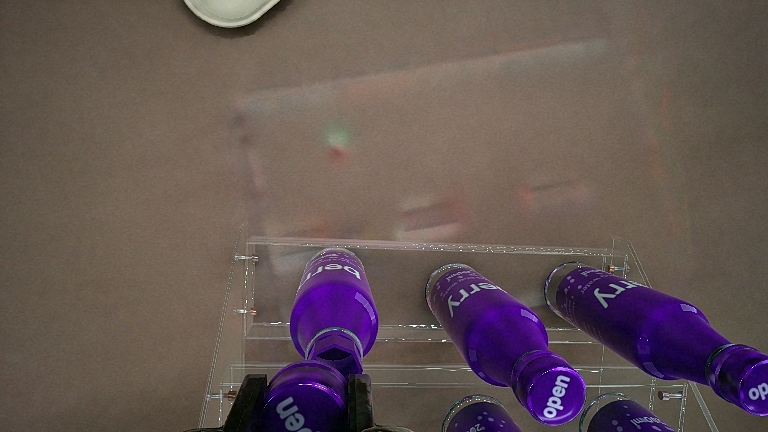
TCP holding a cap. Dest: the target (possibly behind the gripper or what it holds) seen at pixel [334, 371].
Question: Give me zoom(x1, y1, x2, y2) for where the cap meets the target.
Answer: zoom(230, 232, 430, 432)
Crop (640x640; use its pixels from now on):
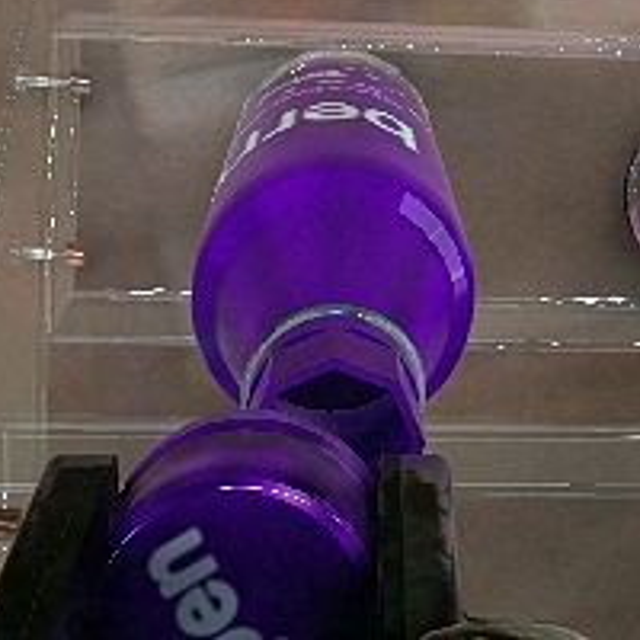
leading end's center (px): (250, 548)
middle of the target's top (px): (334, 447)
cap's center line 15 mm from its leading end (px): (236, 612)
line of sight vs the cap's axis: 22°
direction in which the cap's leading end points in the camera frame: [-0.07, -0.01, 1.00]
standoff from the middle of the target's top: 41.6 mm
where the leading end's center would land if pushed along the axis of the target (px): (267, 395)
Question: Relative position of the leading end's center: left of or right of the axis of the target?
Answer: left
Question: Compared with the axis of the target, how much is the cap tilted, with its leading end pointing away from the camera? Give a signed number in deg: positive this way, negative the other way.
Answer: 5
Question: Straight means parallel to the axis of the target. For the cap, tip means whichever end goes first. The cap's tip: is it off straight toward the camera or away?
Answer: Away, by 5°.
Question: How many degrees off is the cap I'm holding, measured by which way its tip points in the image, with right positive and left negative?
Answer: 2°
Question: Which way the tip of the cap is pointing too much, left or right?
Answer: It points too much to the right.
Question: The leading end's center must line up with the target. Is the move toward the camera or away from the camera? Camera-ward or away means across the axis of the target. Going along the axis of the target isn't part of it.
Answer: away
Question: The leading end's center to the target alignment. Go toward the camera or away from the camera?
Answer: away
